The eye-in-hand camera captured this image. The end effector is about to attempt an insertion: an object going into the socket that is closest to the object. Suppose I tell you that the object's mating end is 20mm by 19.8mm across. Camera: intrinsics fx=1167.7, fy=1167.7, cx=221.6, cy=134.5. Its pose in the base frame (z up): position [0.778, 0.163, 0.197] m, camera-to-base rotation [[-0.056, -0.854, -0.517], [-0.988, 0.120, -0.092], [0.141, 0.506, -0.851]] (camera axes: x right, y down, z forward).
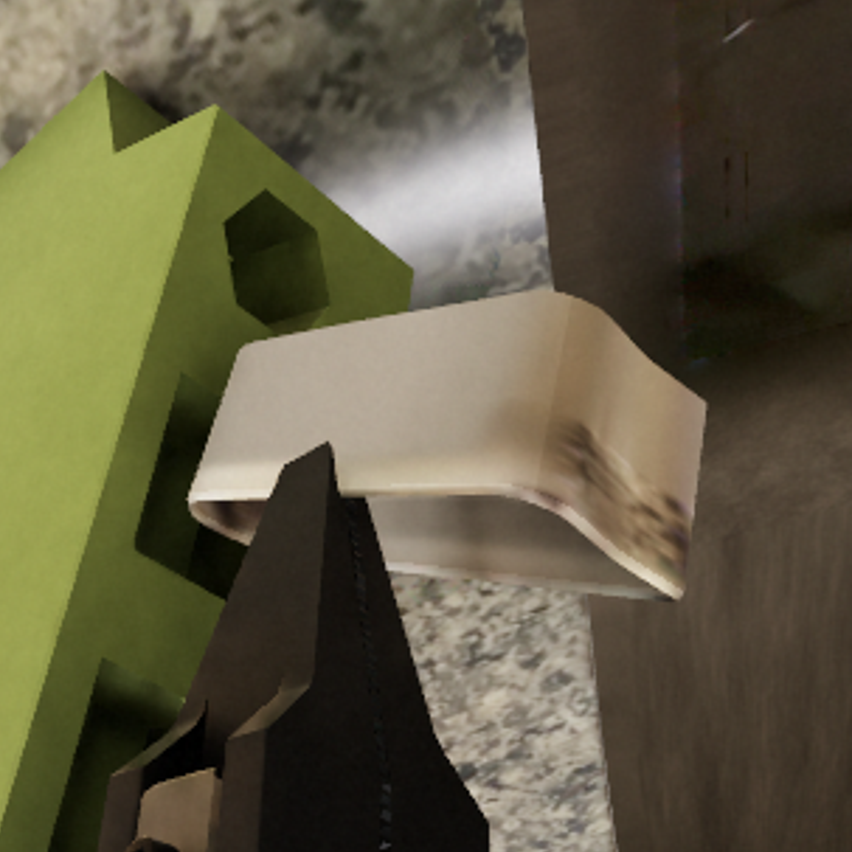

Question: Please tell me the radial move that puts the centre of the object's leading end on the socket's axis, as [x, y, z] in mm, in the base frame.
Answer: [-3.4, -0.1, 3.8]

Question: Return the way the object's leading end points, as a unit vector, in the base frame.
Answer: [-0.53, 0.59, -0.61]

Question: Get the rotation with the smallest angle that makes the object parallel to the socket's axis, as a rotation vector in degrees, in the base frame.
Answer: [7, 5, -1]

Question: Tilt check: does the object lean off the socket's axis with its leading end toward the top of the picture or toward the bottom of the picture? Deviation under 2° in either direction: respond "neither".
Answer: Up

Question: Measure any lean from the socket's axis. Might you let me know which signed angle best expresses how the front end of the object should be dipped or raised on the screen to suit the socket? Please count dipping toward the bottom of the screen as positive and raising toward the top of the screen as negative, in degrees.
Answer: +7°

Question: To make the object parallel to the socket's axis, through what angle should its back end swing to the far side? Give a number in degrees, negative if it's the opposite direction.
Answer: 6

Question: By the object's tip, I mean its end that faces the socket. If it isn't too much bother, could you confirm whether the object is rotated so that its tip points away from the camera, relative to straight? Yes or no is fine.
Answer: Yes

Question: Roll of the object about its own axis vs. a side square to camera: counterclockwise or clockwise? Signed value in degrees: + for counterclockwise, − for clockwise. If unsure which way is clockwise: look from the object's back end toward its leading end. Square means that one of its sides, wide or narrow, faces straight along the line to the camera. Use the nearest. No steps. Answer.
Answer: -25

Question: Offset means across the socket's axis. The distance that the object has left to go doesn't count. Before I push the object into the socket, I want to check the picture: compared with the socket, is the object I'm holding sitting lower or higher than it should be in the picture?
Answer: higher

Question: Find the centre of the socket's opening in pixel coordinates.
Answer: [224, 496]

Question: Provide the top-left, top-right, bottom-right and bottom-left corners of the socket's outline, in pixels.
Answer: [181, 370], [302, 452], [268, 625], [131, 548]

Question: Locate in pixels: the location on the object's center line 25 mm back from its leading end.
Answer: [378, 449]

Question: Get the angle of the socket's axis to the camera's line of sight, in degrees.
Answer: 44

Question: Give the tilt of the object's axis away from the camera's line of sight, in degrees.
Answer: 40

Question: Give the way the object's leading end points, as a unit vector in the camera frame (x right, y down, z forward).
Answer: [-0.64, 0.21, 0.74]

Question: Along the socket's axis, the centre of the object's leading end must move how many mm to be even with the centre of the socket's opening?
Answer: 2.8 mm

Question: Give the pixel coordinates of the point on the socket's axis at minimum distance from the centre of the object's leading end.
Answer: [240, 493]

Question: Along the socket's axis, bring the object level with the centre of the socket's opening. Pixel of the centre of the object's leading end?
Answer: [217, 455]
